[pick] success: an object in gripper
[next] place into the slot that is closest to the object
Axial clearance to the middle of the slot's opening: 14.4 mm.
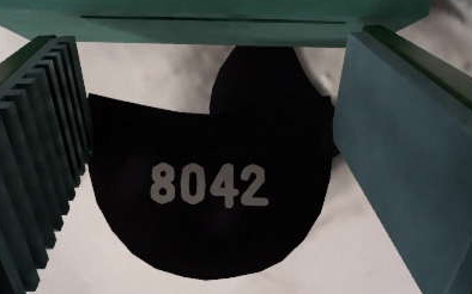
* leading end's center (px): (209, 92)
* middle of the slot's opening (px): (212, 19)
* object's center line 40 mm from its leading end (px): (204, 279)
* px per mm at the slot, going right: 4.9
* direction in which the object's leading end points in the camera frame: [0.03, -1.00, 0.07]
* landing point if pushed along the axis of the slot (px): (211, 24)
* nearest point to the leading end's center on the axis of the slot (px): (210, 91)
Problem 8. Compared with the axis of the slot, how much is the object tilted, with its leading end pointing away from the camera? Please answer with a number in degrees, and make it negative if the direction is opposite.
+10
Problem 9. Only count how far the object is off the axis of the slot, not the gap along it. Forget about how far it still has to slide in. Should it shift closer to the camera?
Yes
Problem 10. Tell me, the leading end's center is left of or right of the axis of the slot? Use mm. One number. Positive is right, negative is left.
-0.3
